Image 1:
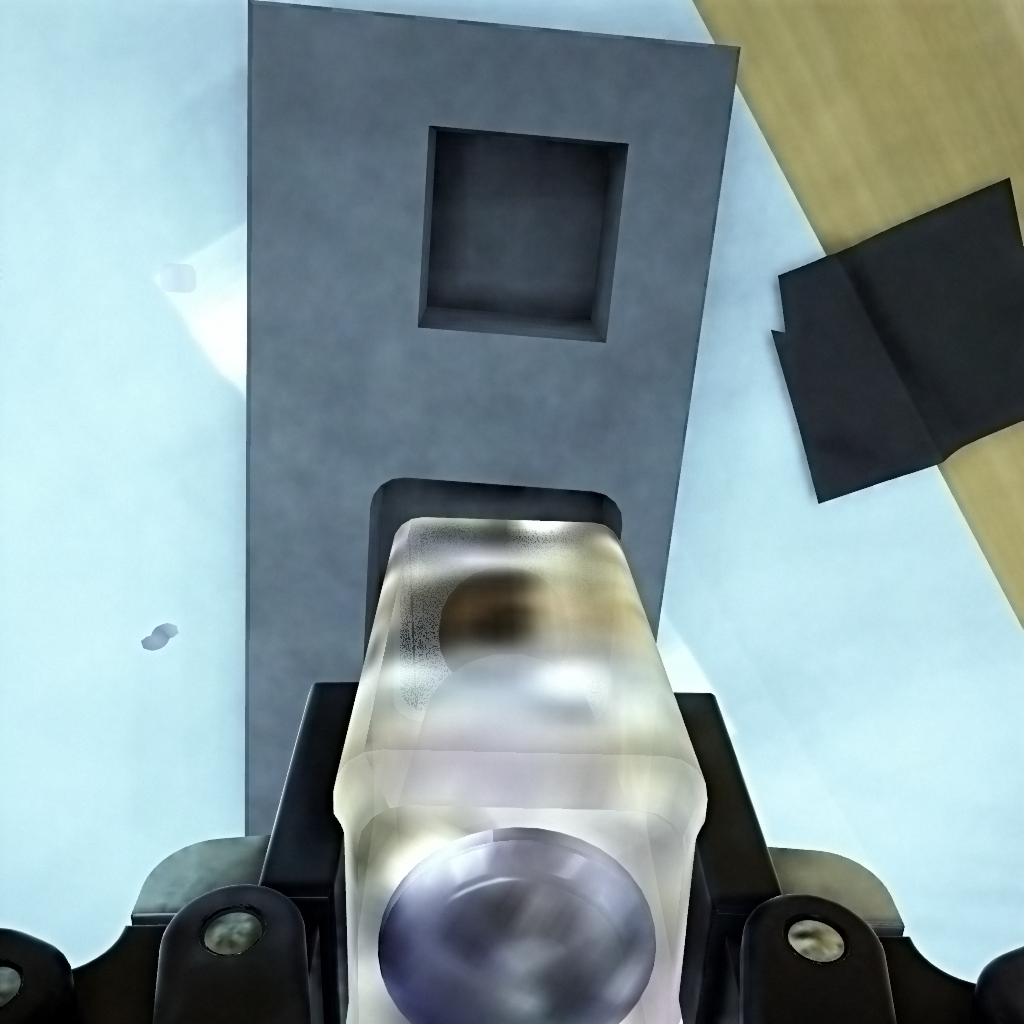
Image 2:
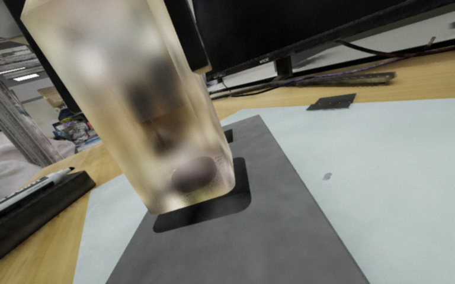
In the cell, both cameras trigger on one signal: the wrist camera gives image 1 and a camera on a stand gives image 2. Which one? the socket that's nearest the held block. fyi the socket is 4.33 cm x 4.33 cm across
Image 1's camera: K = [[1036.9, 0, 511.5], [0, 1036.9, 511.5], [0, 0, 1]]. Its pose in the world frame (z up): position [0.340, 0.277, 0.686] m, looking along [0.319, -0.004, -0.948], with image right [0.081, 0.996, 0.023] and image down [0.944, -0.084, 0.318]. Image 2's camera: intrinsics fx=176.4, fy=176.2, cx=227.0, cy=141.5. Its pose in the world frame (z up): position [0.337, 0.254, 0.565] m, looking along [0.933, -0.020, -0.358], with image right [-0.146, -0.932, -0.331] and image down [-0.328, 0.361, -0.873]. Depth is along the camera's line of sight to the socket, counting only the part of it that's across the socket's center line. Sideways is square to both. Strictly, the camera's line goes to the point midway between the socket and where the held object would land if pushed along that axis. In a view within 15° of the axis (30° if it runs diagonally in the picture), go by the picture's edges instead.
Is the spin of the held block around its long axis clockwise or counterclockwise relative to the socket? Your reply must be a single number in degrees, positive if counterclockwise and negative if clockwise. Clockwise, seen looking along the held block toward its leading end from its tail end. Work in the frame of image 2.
2

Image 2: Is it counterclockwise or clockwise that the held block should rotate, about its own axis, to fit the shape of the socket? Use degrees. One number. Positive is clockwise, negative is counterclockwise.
2

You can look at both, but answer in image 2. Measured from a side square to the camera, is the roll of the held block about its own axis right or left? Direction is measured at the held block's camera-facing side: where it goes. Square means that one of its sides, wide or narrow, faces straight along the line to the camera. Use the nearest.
left

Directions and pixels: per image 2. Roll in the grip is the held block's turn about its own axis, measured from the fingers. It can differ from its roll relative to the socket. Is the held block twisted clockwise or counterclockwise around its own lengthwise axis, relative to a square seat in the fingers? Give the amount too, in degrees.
1 deg clockwise

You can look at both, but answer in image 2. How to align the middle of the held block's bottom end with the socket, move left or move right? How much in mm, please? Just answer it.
2 mm right

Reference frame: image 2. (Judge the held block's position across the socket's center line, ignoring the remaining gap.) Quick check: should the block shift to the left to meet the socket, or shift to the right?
It should shift to the right.

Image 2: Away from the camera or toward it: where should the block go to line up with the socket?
Toward it

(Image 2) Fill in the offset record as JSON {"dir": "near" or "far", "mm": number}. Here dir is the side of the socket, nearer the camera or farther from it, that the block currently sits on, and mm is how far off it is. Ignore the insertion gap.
{"dir": "far", "mm": 2}
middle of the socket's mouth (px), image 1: (489, 601)
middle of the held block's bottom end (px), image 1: (503, 622)
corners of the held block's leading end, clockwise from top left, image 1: (393, 514), (622, 521), (606, 722), (392, 717)
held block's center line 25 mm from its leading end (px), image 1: (506, 692)
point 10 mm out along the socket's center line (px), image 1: (489, 625)
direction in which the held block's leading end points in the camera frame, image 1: [-0.02, -0.32, 0.95]
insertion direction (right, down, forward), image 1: [-0.02, -0.32, 0.95]
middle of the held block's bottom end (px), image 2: (197, 179)
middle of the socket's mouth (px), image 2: (205, 187)
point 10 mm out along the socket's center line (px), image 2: (197, 171)
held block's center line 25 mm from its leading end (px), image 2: (175, 134)
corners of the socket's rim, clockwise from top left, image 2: (177, 175), (244, 155), (253, 208), (148, 235)
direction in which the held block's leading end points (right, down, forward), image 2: [0.33, 0.87, 0.36]
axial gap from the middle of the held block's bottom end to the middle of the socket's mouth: 5 mm
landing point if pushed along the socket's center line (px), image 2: (201, 186)
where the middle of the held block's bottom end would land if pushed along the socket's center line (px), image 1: (503, 611)
